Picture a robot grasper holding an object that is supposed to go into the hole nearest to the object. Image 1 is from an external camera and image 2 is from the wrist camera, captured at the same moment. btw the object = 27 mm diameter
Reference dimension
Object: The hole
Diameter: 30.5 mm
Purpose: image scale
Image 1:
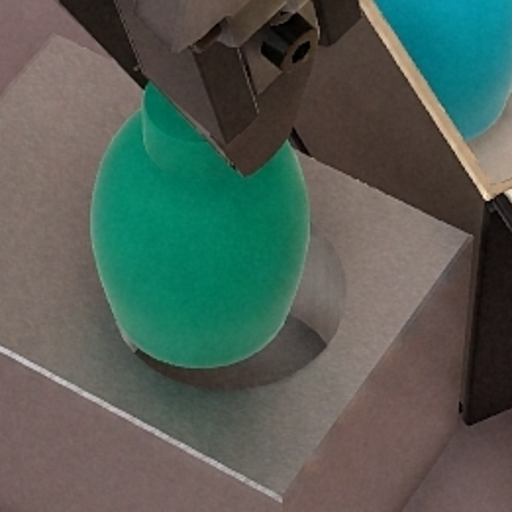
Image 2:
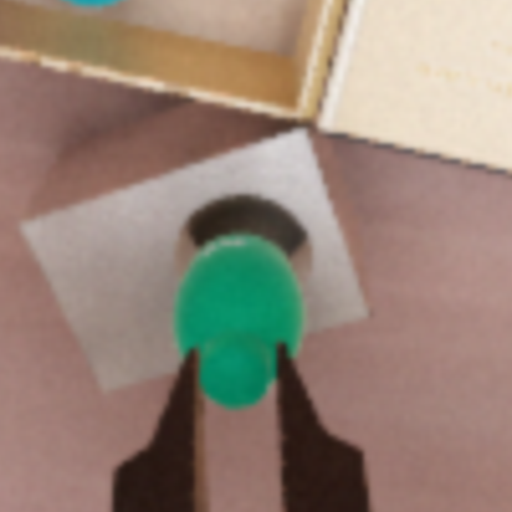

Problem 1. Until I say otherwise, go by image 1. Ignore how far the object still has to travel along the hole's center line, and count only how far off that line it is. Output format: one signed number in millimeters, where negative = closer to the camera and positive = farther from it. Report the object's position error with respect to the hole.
-2

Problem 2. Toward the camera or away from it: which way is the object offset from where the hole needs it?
Toward

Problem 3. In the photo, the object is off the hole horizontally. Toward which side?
The left side
